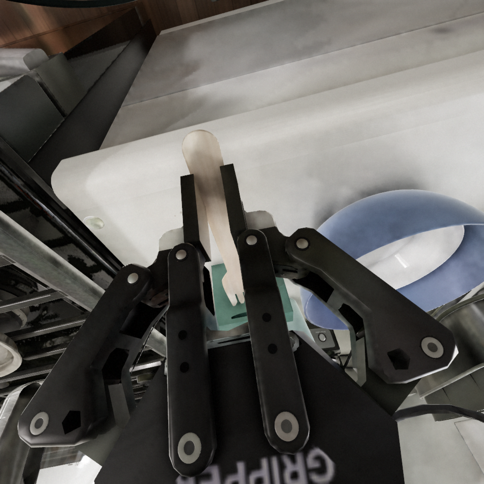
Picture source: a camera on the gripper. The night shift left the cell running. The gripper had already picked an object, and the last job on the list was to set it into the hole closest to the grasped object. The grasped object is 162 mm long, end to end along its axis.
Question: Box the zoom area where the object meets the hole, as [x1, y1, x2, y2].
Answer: [180, 210, 300, 330]
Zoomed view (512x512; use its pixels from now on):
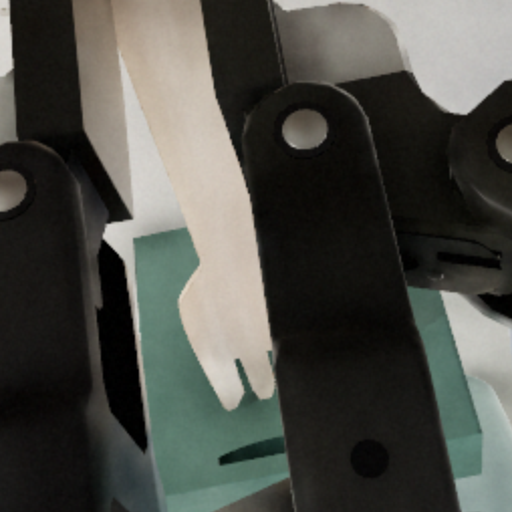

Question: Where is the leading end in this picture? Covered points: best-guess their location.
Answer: (282, 394)

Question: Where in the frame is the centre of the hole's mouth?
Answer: (281, 444)

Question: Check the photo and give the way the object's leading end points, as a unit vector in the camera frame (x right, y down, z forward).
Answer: [0.15, 0.64, 0.75]

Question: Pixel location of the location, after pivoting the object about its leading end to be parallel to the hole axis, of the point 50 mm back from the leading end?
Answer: (245, 268)

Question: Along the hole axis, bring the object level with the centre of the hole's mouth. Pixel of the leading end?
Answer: (283, 399)

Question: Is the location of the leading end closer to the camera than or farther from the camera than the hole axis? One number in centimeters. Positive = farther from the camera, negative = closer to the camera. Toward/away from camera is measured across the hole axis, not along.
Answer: 1.0

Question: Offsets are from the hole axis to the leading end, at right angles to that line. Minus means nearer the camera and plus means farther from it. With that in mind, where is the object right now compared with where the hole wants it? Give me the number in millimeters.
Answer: +10 mm
